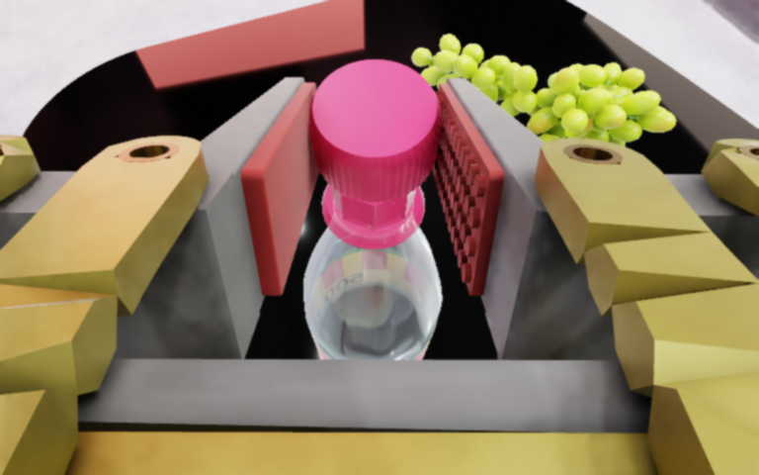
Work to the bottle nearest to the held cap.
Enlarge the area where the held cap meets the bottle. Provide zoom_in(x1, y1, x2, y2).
zoom_in(270, 30, 500, 260)
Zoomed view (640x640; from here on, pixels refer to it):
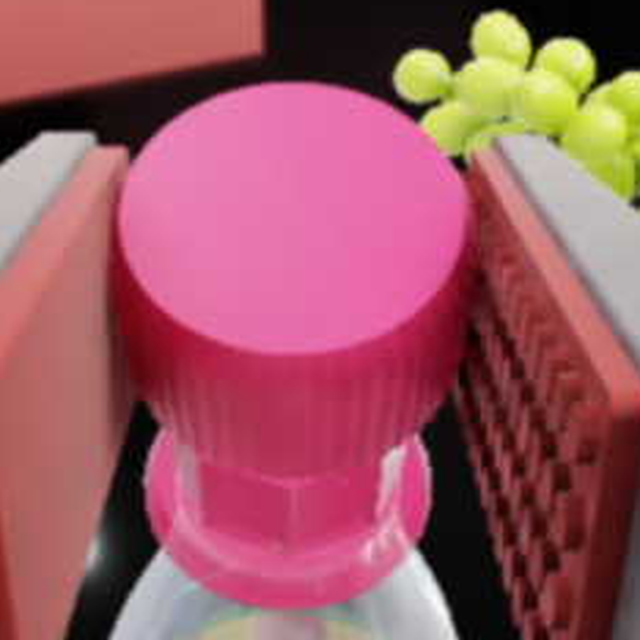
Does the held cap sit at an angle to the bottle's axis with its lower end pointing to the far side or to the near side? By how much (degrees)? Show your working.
If it were straight, the held cap would be seen about 42° from end-on
It's seen about 36° from end-on
Its tail end leans 42 - 36 = 6° to the near side, so its lower end points to the far side
So: 6° to the far side
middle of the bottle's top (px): (289, 385)
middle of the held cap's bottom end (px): (293, 333)
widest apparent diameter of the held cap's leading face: 334 px
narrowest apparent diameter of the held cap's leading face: 276 px
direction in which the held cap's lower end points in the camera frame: [0.00, 0.41, 0.91]
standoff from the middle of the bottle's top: 10.2 mm
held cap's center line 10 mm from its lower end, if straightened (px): (294, 250)
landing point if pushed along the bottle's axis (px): (292, 404)
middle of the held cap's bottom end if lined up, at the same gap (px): (290, 313)
